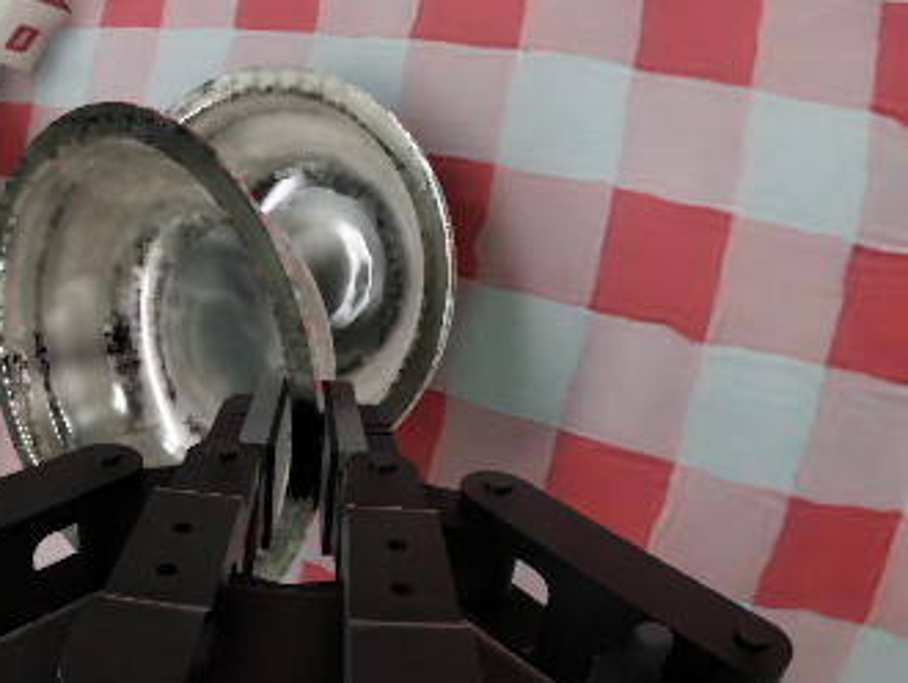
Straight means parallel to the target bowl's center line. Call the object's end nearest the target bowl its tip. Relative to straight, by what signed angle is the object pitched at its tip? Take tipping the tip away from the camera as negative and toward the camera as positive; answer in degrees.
+9.5°
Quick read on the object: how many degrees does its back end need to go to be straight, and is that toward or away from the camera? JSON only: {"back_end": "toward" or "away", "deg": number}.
{"back_end": "toward", "deg": 9.5}
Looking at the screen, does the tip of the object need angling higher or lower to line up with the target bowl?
Lower
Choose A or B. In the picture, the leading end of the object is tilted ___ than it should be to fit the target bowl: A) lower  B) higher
B
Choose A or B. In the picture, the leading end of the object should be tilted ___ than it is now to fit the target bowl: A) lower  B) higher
A
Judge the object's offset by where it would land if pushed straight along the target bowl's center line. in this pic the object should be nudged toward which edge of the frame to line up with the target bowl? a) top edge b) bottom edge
a
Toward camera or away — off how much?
3.3 mm toward the camera.
